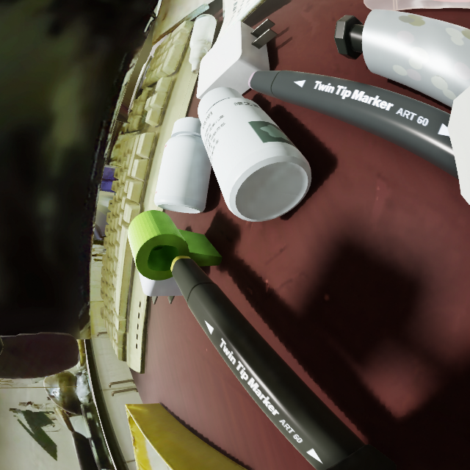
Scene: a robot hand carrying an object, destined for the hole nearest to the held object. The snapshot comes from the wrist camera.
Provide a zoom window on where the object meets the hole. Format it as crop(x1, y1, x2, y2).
crop(100, 210, 220, 330)
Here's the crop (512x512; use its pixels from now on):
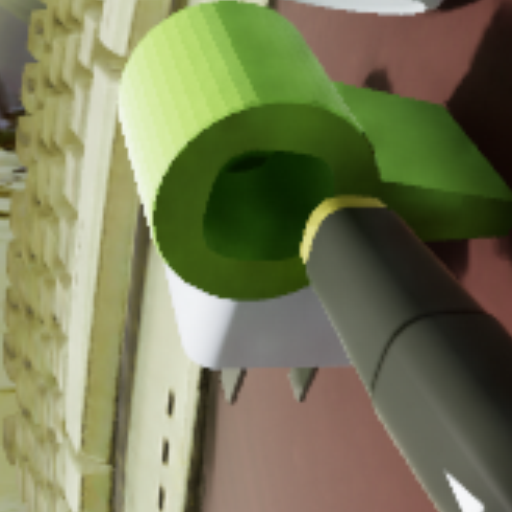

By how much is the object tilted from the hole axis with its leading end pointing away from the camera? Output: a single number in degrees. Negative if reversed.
-1.2

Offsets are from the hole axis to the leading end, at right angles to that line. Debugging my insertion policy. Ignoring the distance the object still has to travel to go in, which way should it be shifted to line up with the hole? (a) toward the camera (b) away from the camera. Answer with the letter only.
a

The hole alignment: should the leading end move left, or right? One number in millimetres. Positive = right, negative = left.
-7

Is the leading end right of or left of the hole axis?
right

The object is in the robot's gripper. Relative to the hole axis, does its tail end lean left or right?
right
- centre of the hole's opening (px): [269, 207]
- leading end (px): [342, 230]
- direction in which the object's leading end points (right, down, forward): [-0.55, -0.47, 0.69]
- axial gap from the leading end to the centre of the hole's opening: 1 mm
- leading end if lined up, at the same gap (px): [271, 213]
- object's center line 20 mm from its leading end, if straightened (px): [402, 336]
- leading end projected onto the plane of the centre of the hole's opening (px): [339, 225]
